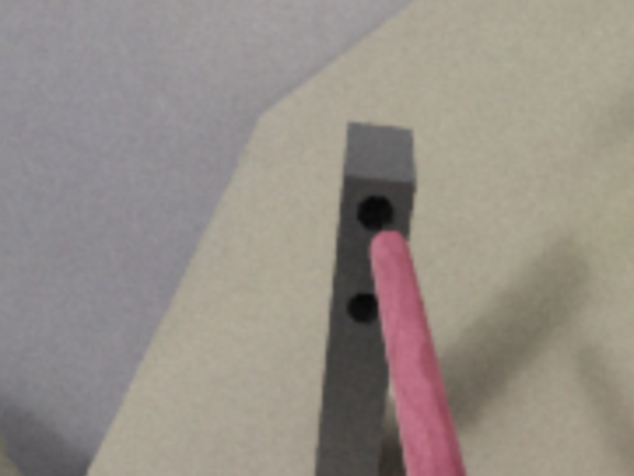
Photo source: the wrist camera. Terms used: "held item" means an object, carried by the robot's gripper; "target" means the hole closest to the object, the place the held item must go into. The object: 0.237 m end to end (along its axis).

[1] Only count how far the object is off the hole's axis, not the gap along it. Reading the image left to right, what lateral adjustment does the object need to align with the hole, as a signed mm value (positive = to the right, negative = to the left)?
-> -2.7 mm

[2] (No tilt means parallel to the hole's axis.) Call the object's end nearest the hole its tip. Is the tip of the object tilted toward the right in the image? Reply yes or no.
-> no

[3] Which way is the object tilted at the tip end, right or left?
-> Left

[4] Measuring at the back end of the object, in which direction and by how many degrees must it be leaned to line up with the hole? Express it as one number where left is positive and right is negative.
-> +5°
